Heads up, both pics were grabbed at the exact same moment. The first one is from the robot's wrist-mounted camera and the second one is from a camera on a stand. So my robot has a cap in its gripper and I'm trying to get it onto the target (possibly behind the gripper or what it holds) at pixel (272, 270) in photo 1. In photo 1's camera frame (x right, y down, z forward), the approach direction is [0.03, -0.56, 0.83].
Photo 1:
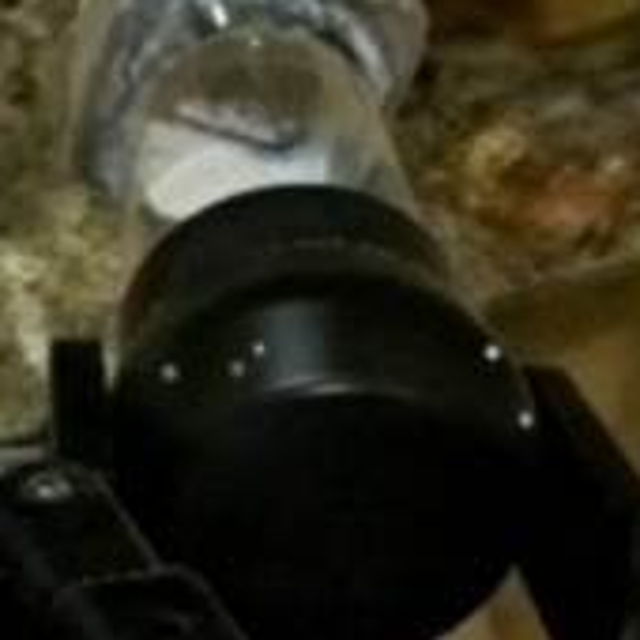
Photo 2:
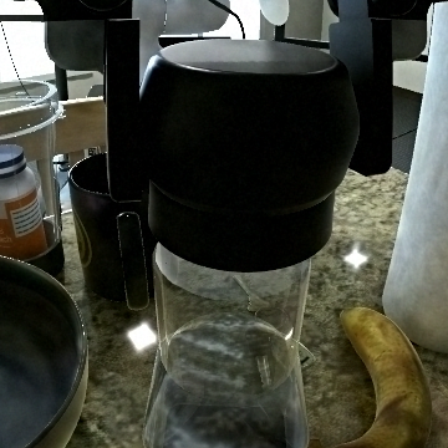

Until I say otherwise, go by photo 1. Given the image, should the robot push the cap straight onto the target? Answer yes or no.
No. Move the cap 3 mm closer to the camera. Then push it straight on.

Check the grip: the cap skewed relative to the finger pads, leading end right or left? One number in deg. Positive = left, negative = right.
0
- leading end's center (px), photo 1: (288,334)
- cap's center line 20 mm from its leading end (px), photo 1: (305,424)
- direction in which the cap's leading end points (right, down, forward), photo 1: [0.02, -0.58, 0.82]
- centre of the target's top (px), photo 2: (231,250)
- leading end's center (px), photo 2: (240,216)
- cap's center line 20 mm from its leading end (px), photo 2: (244,144)
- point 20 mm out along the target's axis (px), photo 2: (233,186)
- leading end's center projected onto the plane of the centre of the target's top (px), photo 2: (239,255)
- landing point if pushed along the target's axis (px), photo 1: (279,287)

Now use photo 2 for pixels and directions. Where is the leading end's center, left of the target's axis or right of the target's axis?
right

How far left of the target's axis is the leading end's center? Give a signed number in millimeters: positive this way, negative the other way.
-2

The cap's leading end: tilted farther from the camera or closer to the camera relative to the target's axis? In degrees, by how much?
1 degree farther
